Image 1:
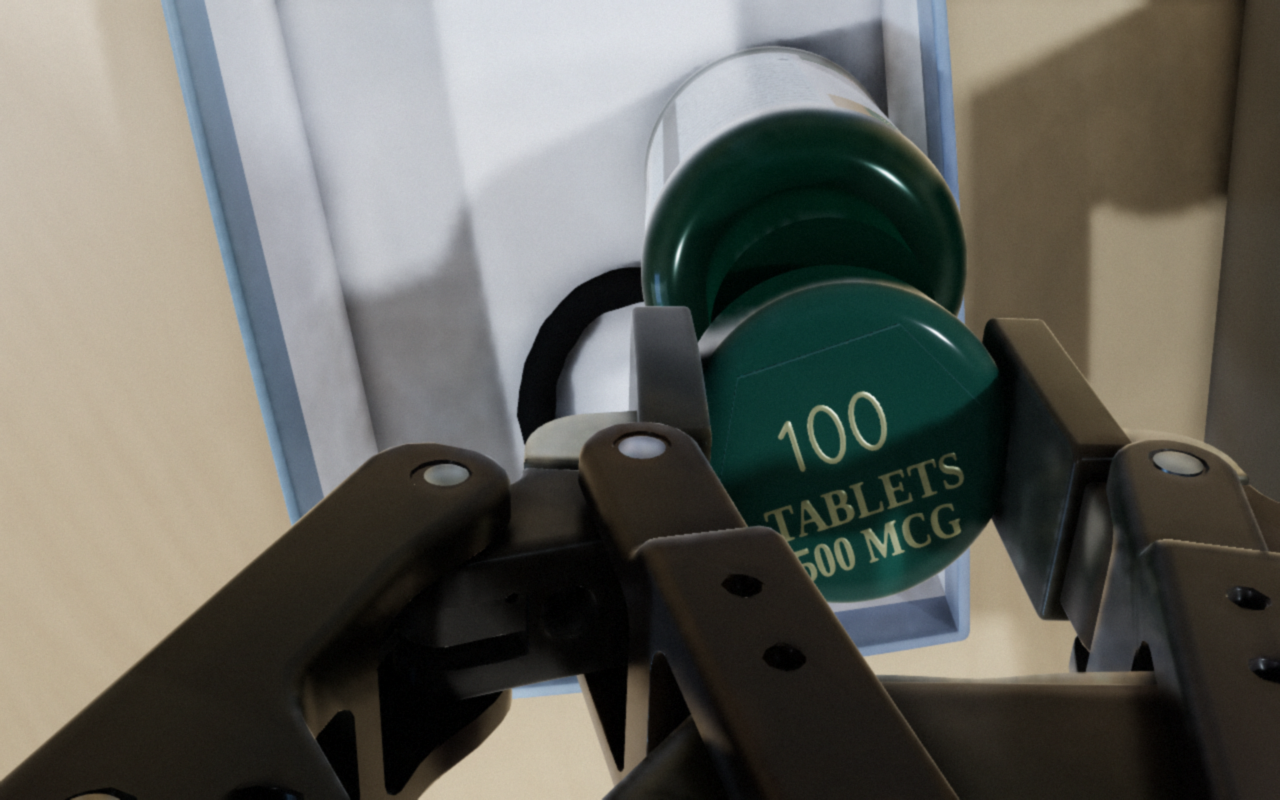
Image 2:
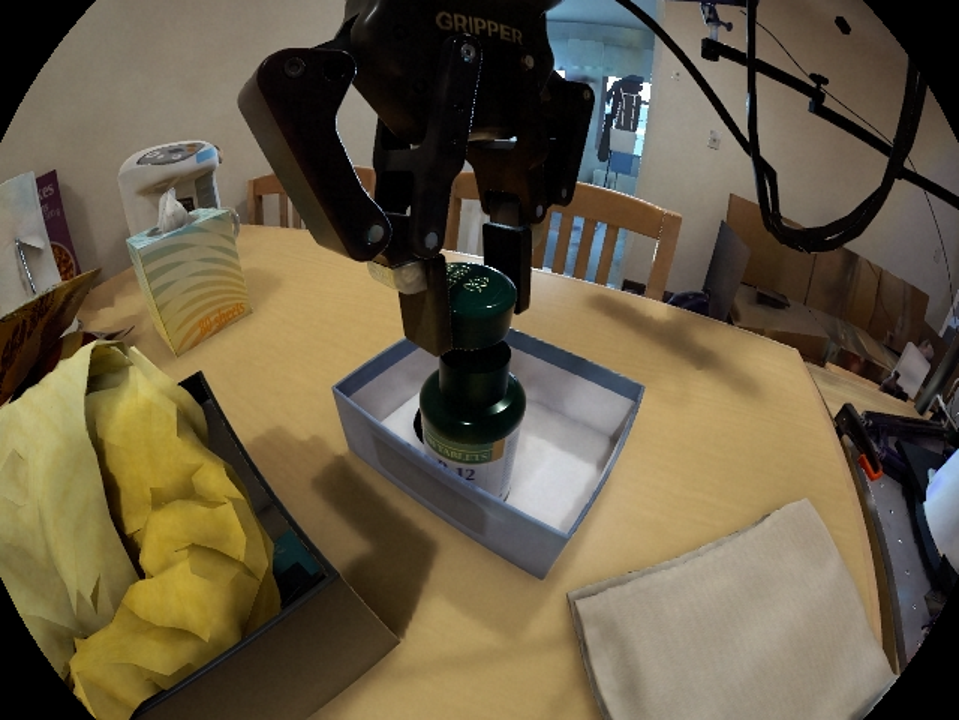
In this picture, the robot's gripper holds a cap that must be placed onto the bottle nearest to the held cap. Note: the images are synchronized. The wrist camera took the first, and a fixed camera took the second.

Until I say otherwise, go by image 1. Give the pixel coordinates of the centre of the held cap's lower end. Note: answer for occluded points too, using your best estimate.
[827, 413]

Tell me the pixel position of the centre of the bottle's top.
[823, 327]

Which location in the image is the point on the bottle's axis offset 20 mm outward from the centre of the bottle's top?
[841, 379]

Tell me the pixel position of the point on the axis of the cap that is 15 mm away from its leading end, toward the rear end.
[846, 445]

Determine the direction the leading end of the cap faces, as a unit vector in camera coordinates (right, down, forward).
[-0.01, -0.25, 0.97]

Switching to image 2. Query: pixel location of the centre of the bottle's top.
[475, 350]

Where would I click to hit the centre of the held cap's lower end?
[463, 319]

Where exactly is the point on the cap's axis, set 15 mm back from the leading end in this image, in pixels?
[467, 289]

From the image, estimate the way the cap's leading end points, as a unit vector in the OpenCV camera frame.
[-0.12, 0.73, 0.68]

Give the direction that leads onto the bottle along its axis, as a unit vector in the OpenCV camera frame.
[-0.05, 0.80, 0.60]

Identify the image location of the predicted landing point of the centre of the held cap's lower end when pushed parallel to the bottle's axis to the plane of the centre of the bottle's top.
[462, 342]

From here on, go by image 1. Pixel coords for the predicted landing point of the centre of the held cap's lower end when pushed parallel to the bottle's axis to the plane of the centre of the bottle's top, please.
[817, 381]

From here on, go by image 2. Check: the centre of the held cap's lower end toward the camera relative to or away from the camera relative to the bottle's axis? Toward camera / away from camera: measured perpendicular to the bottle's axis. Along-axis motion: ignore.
Away

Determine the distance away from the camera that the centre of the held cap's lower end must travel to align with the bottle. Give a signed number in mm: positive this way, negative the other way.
-5.6

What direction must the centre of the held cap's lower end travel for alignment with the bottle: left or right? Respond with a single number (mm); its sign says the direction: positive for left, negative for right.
-5.5

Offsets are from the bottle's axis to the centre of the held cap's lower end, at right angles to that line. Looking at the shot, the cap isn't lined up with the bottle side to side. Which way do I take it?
Right

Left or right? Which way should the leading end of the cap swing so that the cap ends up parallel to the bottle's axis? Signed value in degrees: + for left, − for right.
-4

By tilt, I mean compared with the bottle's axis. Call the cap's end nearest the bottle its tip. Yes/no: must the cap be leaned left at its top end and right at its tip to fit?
yes

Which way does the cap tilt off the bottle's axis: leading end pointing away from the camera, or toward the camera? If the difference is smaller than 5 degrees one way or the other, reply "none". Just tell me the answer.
Away

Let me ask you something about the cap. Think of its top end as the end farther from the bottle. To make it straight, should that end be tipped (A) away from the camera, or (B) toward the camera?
A
